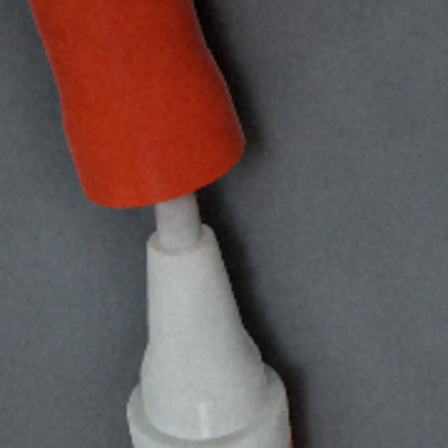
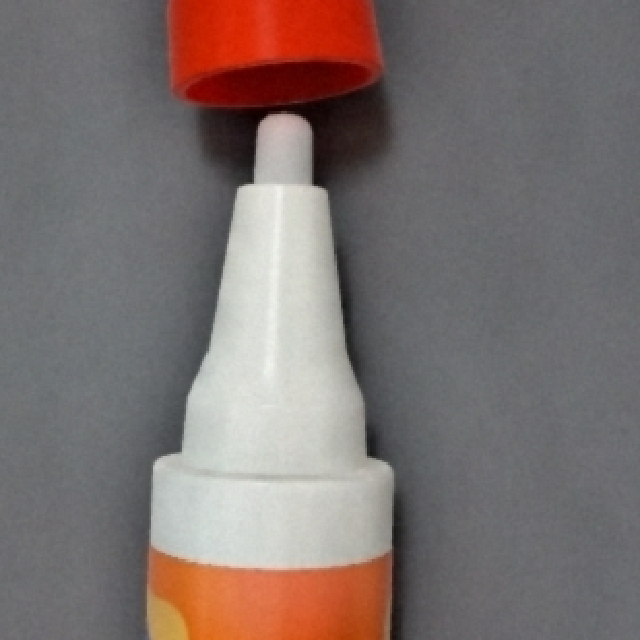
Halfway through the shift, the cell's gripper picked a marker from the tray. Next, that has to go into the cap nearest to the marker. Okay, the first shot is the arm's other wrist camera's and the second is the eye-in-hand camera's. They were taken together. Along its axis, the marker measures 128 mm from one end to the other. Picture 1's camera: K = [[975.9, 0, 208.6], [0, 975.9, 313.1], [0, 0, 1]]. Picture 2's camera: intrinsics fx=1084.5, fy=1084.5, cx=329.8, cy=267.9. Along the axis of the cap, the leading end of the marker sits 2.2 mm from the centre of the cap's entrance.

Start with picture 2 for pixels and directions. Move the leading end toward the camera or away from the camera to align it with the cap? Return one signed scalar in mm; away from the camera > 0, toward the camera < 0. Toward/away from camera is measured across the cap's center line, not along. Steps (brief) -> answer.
Picture 2: leading end at (285, 115), cap at (278, 84)
Picture 1: leading end at (172, 187), cap at (163, 164)
Let g be the gap along the axis, d the offset away from picture 2's camera, and s the offset to the right in picture 2
s ≈ 0.2 mm
In picture 2 it looks 2.1 mm out along the axis: 0.98 g + 0.21 d = 2.1
In picture 1 it looks 2.1 mm out along the axis: 0.92 g - 0.39 d + 0.09 s = 2.1
Solving: g = 2.2 mm, d = -0.2 mm
So: 0.2
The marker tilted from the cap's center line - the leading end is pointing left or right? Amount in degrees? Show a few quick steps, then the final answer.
Leading end at (285, 115)
30 mm back along its center line: (270, 562)
If it were straight, that would be at (335, 558)
The difference has a component of 64.3 px left
At about 15.04 px/mm, that's 64.3 / 15.04 = 4.3 mm
Its tail end leans asin(4.3 / 30) = 8° that way, so its leading end points right
So: Right, 8 degrees
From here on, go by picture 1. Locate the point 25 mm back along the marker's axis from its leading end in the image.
(207, 410)
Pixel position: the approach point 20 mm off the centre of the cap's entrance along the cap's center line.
(222, 347)
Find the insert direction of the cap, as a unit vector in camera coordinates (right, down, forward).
[-0.26, -0.80, -0.54]
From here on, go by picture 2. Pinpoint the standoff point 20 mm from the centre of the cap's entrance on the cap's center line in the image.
(311, 377)
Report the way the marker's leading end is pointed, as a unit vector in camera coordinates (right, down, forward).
[0.03, -1.00, 0.05]
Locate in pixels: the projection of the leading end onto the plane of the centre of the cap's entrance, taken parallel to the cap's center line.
(281, 83)
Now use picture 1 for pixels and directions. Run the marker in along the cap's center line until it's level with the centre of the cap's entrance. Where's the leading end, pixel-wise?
(165, 164)
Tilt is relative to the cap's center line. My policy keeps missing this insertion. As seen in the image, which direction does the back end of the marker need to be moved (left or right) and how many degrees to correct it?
Right, 8 degrees
